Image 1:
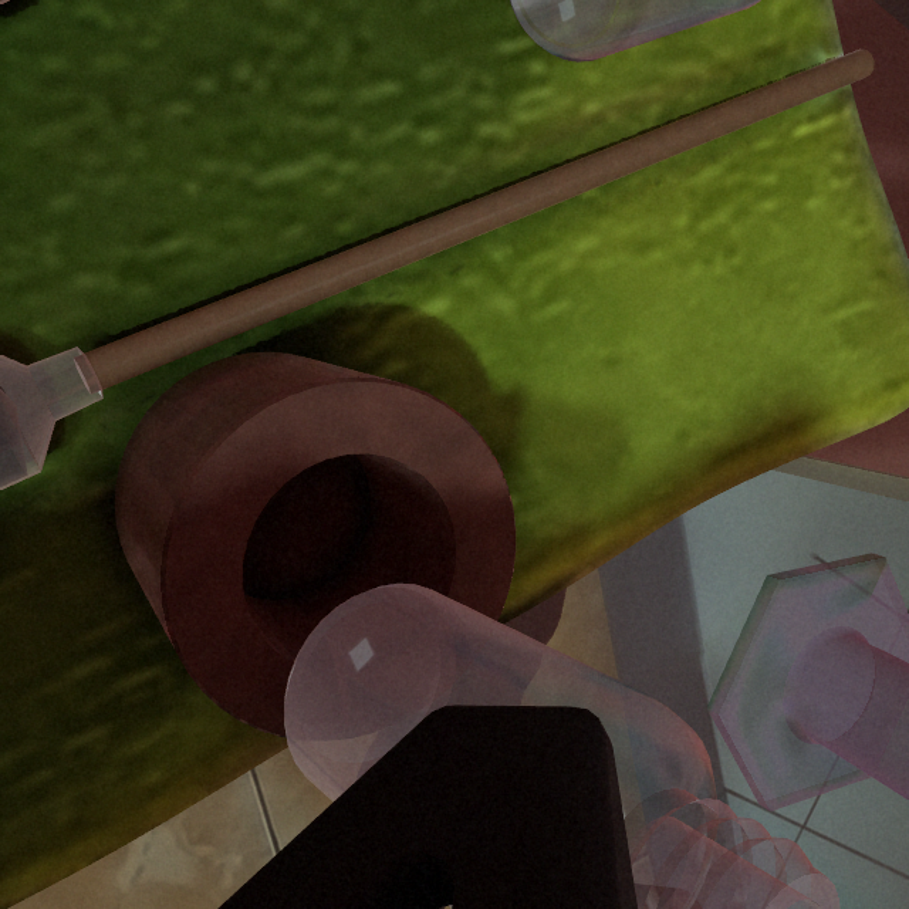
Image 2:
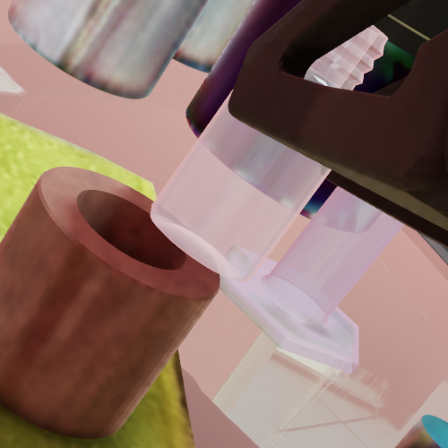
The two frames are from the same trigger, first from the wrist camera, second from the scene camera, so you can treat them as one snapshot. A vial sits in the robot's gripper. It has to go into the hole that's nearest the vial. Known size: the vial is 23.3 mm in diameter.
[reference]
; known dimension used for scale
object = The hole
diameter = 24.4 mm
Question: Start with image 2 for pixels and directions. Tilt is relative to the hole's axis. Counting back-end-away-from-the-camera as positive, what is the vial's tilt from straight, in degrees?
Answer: 11 degrees
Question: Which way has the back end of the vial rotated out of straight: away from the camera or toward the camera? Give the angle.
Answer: Away from the camera, 11°
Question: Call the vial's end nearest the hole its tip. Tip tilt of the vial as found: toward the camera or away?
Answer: As found, the tip is tilted 11° toward the camera.
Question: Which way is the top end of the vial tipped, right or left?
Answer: It's tipped right.
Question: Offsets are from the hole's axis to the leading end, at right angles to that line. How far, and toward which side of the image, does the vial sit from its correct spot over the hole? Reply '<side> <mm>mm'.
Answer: right 12mm
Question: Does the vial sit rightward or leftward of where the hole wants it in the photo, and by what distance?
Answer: Rightward, 12 mm
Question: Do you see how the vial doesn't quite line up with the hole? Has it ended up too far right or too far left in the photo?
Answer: It's ended up too far right.
